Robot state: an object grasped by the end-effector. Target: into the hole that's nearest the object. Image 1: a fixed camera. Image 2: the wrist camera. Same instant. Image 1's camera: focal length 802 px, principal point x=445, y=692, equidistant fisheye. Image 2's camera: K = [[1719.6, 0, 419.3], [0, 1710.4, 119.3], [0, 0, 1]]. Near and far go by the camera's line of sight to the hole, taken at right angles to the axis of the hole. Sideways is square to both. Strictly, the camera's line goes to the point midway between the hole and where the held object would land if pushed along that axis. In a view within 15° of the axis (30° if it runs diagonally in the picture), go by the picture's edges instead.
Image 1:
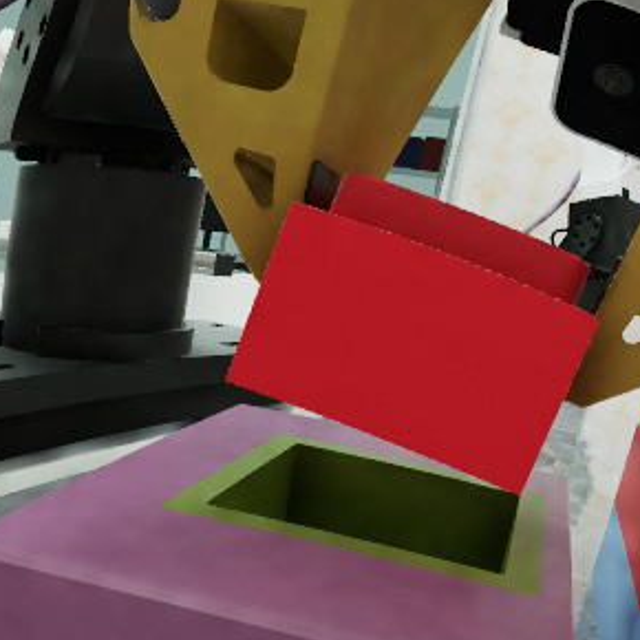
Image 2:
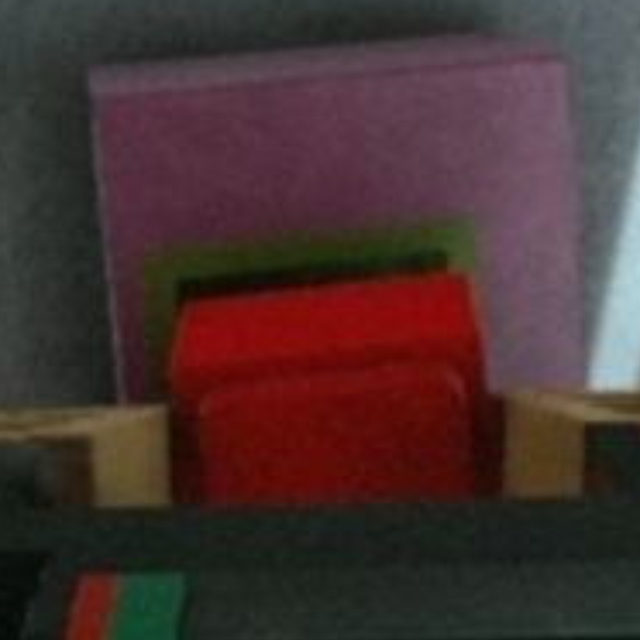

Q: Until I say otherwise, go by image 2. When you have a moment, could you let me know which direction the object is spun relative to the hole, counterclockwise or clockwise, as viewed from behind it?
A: Counterclockwise
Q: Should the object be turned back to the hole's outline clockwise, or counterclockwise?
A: clockwise
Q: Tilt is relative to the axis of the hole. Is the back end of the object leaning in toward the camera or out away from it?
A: away
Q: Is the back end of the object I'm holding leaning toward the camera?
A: No.
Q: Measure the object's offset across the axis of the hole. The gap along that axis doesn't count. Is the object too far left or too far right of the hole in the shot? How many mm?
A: Right, 0.8 mm
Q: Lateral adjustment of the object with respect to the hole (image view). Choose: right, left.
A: Left
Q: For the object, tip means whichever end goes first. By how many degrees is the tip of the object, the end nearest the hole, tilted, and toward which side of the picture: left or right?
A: 11° to the right
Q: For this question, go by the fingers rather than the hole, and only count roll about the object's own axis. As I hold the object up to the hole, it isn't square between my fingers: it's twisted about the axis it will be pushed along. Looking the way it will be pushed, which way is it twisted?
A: Counterclockwise
